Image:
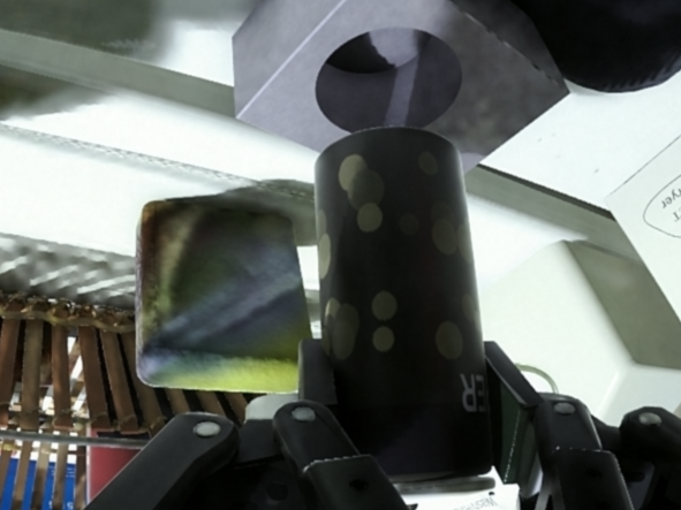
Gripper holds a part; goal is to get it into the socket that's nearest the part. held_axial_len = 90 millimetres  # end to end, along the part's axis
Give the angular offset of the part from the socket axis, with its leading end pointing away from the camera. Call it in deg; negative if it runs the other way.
-14
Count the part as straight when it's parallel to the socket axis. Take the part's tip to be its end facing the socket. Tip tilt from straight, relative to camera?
14° toward the camera.
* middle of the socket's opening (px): [389, 86]
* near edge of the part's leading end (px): [373, 124]
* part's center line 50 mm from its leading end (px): [405, 336]
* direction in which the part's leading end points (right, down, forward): [-0.06, -0.96, 0.28]
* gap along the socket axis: 27.7 mm
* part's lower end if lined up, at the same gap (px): [408, 153]
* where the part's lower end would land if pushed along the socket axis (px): [369, 91]
